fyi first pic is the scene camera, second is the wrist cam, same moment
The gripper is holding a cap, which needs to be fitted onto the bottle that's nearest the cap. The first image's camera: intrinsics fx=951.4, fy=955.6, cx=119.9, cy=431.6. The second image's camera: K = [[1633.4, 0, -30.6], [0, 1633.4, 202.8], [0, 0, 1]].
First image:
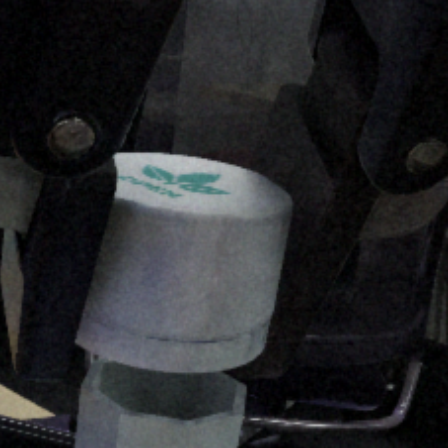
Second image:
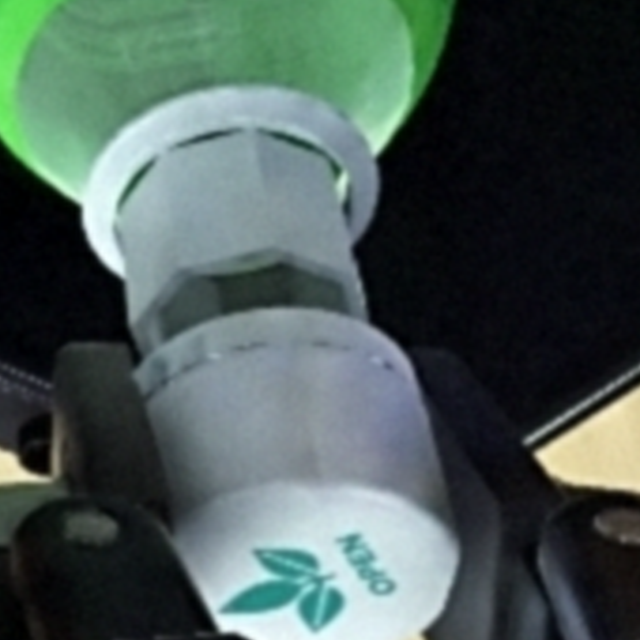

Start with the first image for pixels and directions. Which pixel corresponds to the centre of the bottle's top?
[165, 385]
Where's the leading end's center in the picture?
[162, 327]
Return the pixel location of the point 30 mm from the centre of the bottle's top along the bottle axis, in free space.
[196, 172]
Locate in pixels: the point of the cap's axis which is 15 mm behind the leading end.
[176, 223]
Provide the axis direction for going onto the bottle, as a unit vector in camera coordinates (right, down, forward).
[-0.11, 0.88, 0.45]
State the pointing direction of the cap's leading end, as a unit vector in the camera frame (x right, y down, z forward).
[-0.11, 0.87, 0.49]
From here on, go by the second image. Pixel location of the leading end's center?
[264, 410]
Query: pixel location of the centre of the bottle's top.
[251, 332]
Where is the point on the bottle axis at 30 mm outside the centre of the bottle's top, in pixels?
[293, 590]
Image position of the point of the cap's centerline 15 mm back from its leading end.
[287, 534]
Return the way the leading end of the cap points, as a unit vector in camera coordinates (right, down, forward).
[-0.01, -0.67, 0.75]
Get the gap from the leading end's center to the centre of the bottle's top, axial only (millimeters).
7.7
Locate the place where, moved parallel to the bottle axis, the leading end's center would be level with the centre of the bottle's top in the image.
[254, 351]
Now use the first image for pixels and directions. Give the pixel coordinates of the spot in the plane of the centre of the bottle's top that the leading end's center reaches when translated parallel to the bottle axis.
[155, 377]
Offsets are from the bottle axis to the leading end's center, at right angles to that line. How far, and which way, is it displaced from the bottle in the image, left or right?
1.7 mm left
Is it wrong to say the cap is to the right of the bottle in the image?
Yes
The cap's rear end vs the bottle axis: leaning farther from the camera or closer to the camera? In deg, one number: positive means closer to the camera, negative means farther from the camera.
+2
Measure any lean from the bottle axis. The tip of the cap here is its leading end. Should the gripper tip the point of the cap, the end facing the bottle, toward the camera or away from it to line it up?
Toward the camera
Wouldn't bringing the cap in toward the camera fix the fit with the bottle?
Yes
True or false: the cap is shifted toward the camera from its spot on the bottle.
False
